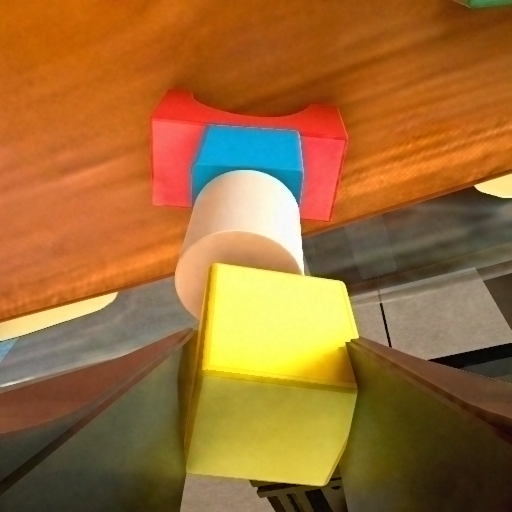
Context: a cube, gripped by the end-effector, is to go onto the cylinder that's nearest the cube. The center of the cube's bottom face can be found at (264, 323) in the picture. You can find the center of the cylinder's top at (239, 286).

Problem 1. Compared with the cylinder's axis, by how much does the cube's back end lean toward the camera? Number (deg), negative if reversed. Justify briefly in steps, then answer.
If it were straight, the cube would be seen about 42° from end-on
It's seen about 44° from end-on
Its back end leans 44 - 42 = 2° away from the camera, so its leading end points toward the camera
So: -2
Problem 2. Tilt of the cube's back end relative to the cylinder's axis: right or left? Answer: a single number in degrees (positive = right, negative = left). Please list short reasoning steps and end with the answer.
Leading end at (264, 323)
20 mm back along its center line: (266, 398)
If it were straight, that would be at (262, 395)
The difference has a component of 3.9 px right
At about 5.32 px/mm, that's 3.9 / 5.32 = 0.7 mm
Its back end leans asin(0.7 / 20) = 2° that way, so its leading end points left
So: 2
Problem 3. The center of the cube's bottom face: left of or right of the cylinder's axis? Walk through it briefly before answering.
Leading end at (264, 323), cylinder at (239, 286)
Gap along the axis ≈ 3.4 mm
Pushed straight on, it lands at (265, 313)
Its miss has a component of 27.4 px right
Scale that way ≈ 4.48 px/mm
Offset = 27.4 / 4.48 = 6.1 mm
So: Right
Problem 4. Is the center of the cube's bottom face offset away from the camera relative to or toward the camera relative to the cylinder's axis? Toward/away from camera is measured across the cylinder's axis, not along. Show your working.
Leading end at (264, 323), cylinder at (239, 286)
Gap along the axis ≈ 3.4 mm
Pushed straight on, it lands at (265, 313)
Its miss has a component of 24.9 px away from the camera
Scale that way ≈ 3.47 px/mm
Offset = 24.9 / 3.47 = 7.2 mm
So: Away
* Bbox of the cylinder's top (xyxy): [174, 230, 305, 334]
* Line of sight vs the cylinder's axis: 38°
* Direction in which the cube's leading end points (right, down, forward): [0.00, -0.59, 0.80]
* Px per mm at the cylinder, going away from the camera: 3.6
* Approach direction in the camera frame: [0.03, -0.56, 0.82]
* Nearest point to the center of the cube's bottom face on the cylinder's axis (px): (238, 296)
